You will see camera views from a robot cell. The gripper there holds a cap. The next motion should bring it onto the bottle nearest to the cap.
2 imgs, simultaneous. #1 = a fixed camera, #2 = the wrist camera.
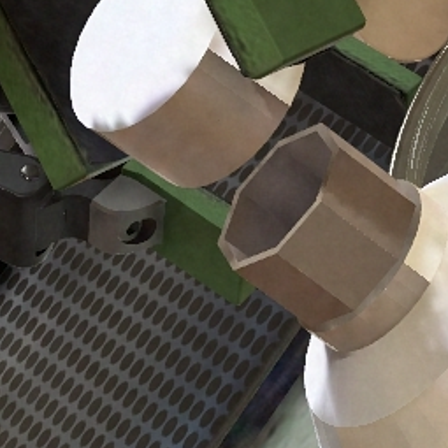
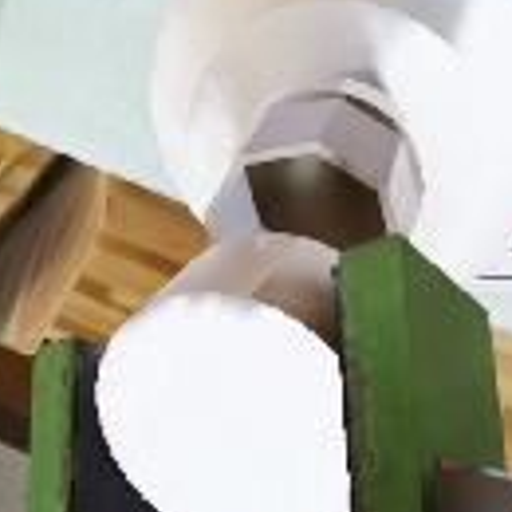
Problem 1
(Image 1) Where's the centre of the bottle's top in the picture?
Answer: [276, 195]

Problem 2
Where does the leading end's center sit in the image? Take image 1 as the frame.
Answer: [229, 95]

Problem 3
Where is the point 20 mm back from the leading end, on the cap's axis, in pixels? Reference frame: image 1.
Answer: [139, 32]

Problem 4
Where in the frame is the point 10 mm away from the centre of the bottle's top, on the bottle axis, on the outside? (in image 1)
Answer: [230, 161]

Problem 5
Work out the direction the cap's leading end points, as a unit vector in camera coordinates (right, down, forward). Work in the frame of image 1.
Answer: [0.64, 0.49, 0.59]

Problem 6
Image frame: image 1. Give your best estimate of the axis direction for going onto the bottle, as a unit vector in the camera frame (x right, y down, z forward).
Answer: [0.70, 0.56, 0.45]

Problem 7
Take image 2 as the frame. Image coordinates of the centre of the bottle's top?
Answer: [302, 237]

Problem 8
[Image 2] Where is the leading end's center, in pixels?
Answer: [285, 356]

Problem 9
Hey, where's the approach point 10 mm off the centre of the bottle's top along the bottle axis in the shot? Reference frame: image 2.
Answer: [288, 273]

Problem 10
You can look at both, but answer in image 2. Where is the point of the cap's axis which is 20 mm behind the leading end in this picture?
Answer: [224, 436]

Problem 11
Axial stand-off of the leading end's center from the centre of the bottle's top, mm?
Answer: 15 mm

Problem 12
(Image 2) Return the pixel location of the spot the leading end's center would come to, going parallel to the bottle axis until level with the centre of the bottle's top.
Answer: [307, 296]

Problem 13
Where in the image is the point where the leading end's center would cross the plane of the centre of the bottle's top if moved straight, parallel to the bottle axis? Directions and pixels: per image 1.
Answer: [299, 148]

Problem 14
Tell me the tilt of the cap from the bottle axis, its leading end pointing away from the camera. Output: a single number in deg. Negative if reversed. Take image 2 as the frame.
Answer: 2

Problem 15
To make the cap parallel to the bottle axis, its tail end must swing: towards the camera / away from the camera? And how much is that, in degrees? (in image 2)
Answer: away, 2°

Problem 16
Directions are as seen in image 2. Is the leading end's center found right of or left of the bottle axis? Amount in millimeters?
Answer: right, 3 mm

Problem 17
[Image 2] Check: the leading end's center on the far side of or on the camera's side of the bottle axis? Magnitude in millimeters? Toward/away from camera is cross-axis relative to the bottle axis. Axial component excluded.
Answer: far side, 8 mm

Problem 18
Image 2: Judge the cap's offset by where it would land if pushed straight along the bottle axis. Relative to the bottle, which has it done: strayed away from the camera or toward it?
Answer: away
